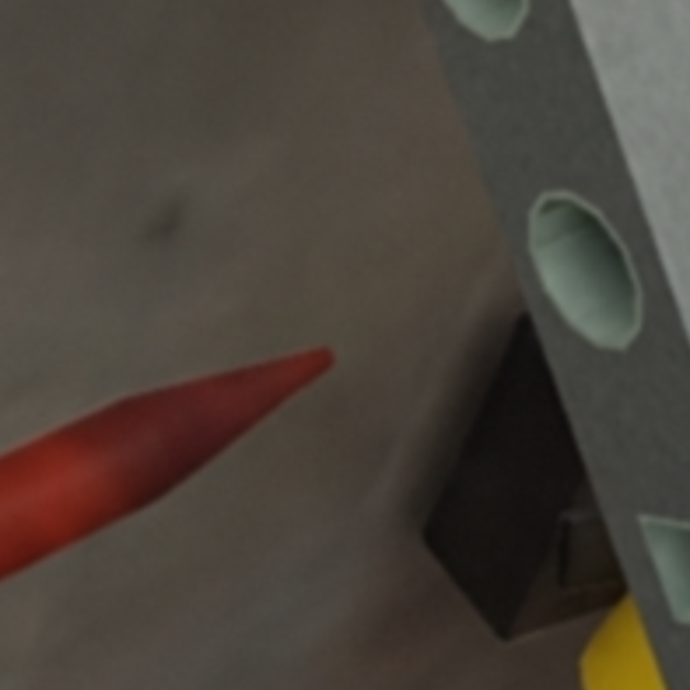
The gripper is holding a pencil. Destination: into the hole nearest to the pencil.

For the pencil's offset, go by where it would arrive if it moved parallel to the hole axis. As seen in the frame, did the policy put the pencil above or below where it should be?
Above
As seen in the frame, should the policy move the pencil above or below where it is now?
Below
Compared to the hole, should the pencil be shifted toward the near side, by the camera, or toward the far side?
Toward the near side, 2.4 mm.
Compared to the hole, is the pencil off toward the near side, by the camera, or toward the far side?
Toward the far side, 2.4 mm.
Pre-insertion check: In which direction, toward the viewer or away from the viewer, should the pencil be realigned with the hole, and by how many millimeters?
Toward the viewer, 2.4 mm
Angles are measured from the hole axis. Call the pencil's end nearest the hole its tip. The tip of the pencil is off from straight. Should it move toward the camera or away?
toward
